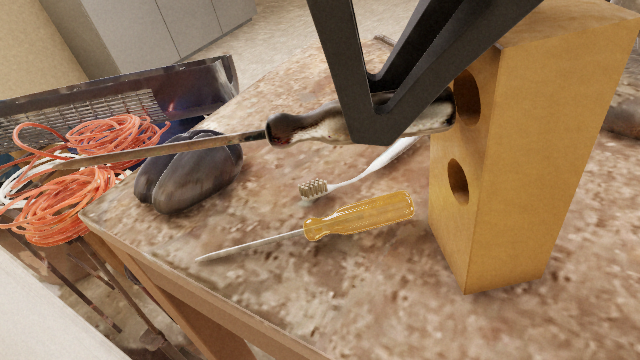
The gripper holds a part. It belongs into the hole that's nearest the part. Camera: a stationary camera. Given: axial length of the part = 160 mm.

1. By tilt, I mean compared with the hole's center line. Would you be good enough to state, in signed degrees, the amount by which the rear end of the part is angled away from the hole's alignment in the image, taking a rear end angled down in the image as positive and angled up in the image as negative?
-4°
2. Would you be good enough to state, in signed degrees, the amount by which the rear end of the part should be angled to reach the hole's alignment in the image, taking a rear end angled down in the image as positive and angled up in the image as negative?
+4°
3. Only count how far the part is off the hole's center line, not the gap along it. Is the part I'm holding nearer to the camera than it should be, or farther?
It's farther than it should be.
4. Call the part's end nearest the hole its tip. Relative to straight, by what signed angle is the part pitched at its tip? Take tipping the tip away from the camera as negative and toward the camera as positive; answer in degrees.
+6°
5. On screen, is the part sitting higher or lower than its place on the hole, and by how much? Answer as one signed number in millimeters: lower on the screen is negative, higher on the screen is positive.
-2 mm
